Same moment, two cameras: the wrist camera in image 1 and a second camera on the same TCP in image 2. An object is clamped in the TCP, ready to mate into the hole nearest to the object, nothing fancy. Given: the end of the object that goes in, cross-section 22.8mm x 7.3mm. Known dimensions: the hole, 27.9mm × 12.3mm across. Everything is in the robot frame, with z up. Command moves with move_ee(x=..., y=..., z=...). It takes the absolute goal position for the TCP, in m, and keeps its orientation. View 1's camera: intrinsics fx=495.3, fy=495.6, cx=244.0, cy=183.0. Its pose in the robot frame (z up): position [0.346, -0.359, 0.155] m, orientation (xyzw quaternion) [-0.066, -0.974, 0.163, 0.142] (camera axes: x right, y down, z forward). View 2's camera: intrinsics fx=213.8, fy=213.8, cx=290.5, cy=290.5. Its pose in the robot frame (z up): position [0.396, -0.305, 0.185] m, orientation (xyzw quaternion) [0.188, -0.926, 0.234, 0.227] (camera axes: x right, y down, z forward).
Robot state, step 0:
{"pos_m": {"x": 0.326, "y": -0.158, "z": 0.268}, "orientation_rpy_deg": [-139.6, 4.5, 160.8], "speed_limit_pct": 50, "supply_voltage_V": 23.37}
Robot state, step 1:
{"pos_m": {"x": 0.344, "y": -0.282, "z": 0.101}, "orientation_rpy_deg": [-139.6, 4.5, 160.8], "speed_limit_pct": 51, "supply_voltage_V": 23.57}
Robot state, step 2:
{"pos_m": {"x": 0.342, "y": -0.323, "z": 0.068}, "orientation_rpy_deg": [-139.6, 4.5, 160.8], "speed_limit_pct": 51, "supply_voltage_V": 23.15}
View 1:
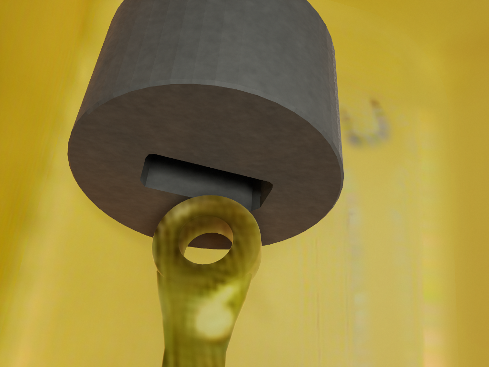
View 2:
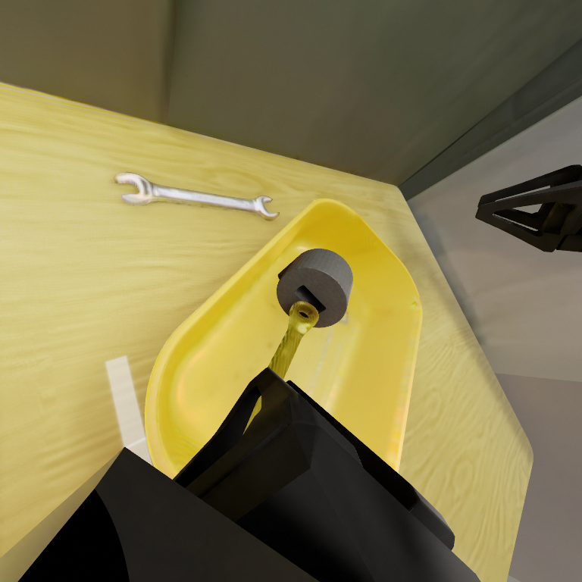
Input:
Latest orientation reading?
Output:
[-139.6, 4.5, 160.8]

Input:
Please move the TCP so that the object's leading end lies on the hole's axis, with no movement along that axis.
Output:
move_ee(x=0.344, y=-0.325, z=0.072)

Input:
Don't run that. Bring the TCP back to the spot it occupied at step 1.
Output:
move_ee(x=0.344, y=-0.282, z=0.101)
